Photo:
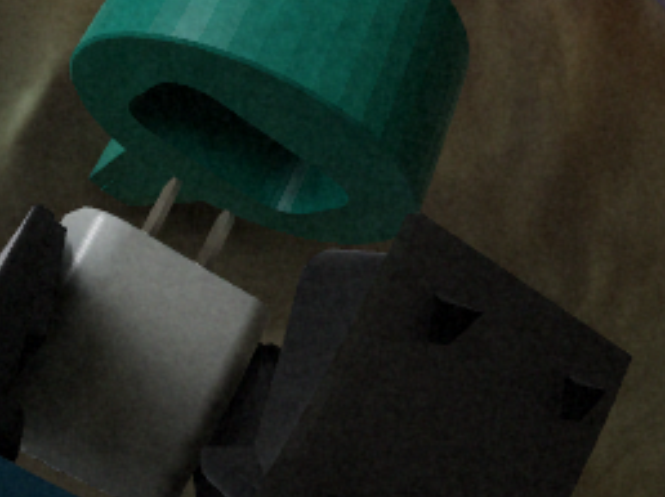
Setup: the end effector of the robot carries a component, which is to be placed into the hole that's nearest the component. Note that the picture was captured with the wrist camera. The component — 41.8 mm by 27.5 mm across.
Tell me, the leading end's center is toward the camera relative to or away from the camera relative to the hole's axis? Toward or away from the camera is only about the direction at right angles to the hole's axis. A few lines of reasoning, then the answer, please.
Leading end at [203, 195], hole at [236, 154]
Gap along the axis ≈ 12.7 mm
Pushed straight in, it lands at [230, 141]
Its miss has a component of 9.0 px toward the camera
Scale that way ≈ 1.8 px/mm
Offset = 9.0 / 1.8 = 5.0 mm
=> Toward

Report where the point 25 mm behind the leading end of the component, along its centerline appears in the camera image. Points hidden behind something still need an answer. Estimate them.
[145, 307]

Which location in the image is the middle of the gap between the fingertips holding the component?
[130, 328]

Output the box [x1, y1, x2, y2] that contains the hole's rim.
[128, 83, 346, 213]
